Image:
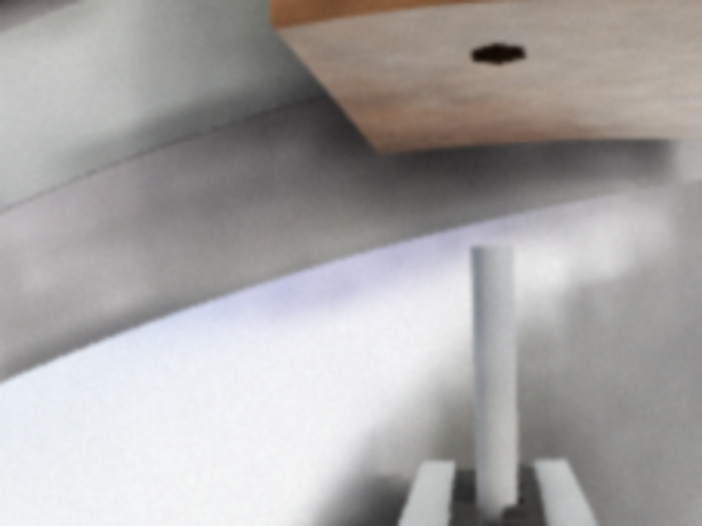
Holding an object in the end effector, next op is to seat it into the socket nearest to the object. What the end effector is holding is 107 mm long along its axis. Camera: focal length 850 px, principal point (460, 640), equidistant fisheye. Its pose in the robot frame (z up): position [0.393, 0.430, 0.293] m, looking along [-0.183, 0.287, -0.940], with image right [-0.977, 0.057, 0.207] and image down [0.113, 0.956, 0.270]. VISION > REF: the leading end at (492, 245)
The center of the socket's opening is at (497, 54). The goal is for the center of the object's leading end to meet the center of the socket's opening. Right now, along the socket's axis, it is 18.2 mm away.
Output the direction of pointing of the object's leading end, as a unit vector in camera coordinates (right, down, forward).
[-0.03, -0.89, -0.45]
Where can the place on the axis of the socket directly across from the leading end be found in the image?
(510, 241)
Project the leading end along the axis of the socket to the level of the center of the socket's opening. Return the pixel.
(480, 62)
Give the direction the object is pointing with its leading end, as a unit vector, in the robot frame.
[0.01, -0.98, 0.18]
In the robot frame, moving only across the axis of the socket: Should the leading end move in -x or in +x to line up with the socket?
-x
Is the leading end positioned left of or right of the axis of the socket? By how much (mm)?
Left, 1.6 mm
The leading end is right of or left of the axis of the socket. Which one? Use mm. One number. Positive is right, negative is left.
-1.6
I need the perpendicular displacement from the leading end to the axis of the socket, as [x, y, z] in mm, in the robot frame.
[-1.1, 0.0, 2.2]
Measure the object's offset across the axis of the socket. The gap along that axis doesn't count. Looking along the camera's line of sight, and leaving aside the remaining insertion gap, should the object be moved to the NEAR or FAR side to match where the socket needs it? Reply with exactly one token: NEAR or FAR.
NEAR
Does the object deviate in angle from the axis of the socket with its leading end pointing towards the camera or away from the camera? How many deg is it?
Towards, 10°
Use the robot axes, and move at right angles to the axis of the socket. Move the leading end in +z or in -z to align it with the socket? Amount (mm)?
+z, 2.2 mm
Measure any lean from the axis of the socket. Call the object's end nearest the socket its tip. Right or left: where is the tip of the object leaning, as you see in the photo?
right
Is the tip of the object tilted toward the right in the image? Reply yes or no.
yes
